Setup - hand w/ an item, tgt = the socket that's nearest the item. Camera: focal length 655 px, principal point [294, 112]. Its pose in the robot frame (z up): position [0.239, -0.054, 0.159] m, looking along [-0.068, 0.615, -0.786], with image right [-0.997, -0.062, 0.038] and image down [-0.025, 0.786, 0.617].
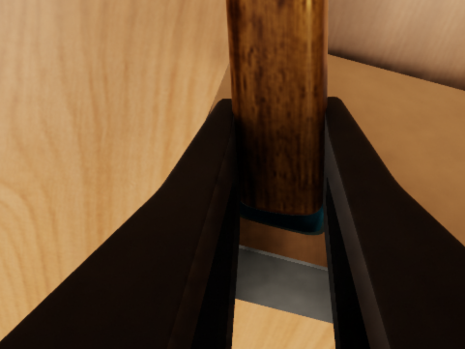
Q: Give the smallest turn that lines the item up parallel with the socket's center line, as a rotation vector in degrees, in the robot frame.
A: [0, 0, -13]
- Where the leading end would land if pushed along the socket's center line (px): [279, 212]
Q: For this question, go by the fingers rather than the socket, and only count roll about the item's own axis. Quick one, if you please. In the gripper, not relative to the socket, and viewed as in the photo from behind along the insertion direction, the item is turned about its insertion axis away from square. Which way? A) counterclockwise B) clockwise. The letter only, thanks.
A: B
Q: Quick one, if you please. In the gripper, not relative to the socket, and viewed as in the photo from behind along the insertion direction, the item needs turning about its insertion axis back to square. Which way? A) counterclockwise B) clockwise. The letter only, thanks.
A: A
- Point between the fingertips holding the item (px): [280, 122]
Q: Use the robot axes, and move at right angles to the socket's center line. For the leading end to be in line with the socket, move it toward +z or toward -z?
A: -z
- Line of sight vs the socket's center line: 45 degrees
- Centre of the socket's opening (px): [279, 205]
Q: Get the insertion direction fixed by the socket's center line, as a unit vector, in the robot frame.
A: [0.16, 0.99, 0.00]
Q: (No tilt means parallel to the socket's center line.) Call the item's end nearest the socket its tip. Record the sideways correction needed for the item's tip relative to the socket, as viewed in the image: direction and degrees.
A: Left, 13°
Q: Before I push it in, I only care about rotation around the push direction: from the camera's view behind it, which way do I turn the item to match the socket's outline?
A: Counterclockwise
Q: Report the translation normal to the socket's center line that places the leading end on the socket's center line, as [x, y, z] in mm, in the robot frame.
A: [-0.1, 0.0, -1.8]
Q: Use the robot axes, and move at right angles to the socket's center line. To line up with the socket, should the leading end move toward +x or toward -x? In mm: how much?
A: 0.1 mm -x
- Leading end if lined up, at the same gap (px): [282, 196]
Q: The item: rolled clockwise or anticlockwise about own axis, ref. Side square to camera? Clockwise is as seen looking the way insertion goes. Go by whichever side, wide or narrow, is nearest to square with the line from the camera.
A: Clockwise
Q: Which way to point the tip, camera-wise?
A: Toward the camera.
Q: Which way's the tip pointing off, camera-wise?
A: Away from the camera.
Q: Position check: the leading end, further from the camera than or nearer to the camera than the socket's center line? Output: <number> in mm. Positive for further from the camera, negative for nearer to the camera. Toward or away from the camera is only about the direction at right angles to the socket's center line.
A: -1.7
